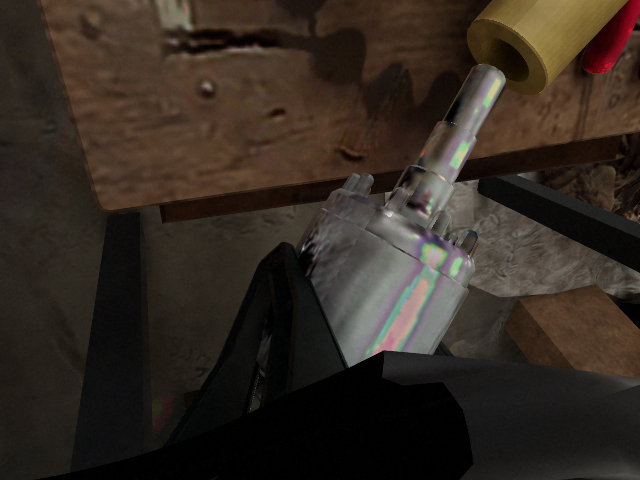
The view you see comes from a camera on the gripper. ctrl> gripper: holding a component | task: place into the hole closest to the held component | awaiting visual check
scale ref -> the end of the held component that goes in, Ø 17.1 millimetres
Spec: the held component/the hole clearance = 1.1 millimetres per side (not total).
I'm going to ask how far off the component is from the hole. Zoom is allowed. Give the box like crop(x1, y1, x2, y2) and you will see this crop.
crop(260, 0, 590, 330)
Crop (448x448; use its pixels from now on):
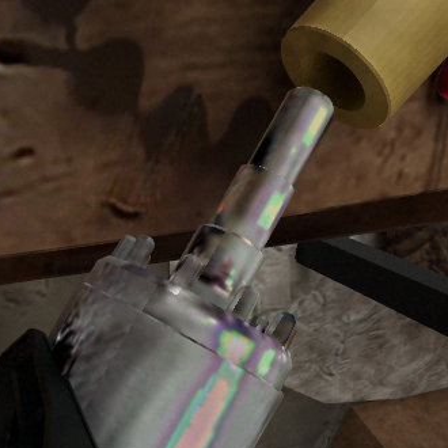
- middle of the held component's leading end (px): (312, 99)
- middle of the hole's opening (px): (331, 81)
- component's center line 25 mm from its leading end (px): (258, 194)
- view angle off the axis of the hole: 64°
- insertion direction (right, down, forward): [0.68, -0.73, -0.08]
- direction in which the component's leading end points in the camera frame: [0.49, -0.87, -0.04]
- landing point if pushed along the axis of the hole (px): (342, 66)
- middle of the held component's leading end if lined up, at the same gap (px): (303, 112)
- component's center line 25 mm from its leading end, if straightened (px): (237, 180)

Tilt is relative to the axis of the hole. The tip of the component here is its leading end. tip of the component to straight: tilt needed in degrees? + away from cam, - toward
-2°

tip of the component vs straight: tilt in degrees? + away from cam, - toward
+2°

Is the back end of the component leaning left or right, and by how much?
Right, 14°

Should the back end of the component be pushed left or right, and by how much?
Left, 14°

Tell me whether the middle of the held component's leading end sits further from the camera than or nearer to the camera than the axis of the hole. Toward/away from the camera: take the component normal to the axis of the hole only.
nearer

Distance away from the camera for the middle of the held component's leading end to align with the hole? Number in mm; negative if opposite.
+8.7
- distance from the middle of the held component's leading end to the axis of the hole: 8.7 mm
